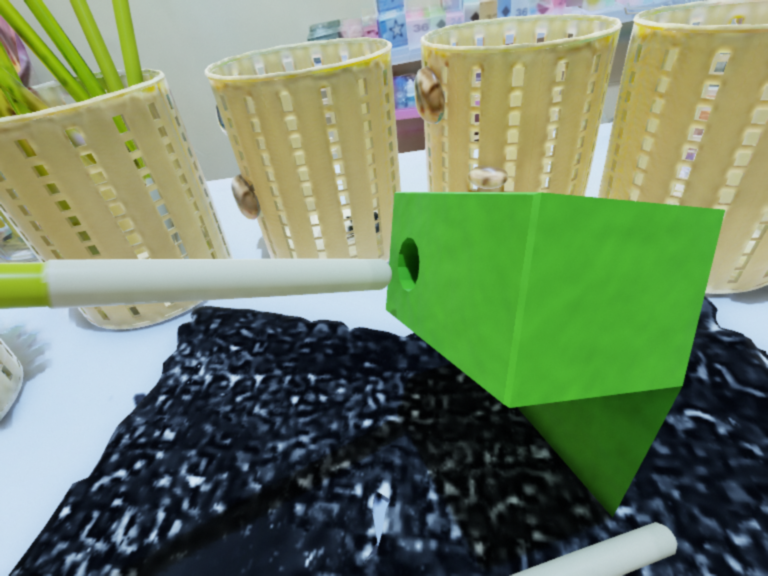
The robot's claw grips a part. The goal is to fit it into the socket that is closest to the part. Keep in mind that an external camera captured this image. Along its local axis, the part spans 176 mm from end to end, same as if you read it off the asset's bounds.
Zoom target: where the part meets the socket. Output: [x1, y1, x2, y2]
[220, 130, 450, 360]
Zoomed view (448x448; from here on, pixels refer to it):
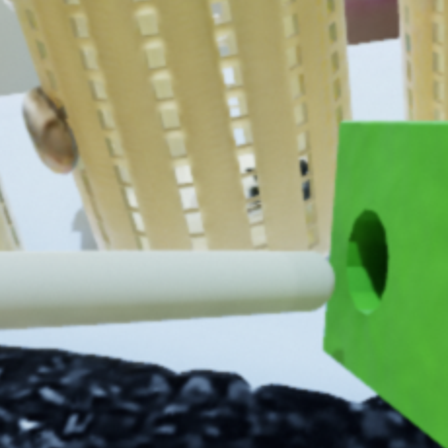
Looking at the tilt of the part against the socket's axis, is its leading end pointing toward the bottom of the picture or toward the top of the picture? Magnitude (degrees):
up, 2°
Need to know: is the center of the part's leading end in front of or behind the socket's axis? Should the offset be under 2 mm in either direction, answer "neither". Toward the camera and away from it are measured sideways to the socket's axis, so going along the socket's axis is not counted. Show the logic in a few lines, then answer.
Leading end at x=323, y=280, socket at x=366, y=261
Gap along the axis ≈ 4.4 mm
Pushed straight in, it lands at x=356, y=281
Its miss has a component of 9.2 px away from the viewer
Scale that way ≈ 3.15 px/mm
Offset = 9.2 / 3.15 = 2.9 mm
Answer: behind
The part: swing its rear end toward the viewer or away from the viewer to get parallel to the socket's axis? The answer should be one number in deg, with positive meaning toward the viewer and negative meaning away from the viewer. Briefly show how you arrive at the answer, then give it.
If it were straight, the part would be seen about 70° from end-on
It's seen about 57° from end-on
Its rear end leans 70 - 57 = 13° toward the viewer, so its leading end points away from the viewer
Answer: -13
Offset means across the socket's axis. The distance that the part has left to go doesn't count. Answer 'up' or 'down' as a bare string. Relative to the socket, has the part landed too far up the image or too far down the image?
down
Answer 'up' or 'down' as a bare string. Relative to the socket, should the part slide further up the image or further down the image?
up
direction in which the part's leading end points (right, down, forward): [0.84, -0.04, 0.54]
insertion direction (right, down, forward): [0.94, 0.00, 0.34]
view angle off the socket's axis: 67°
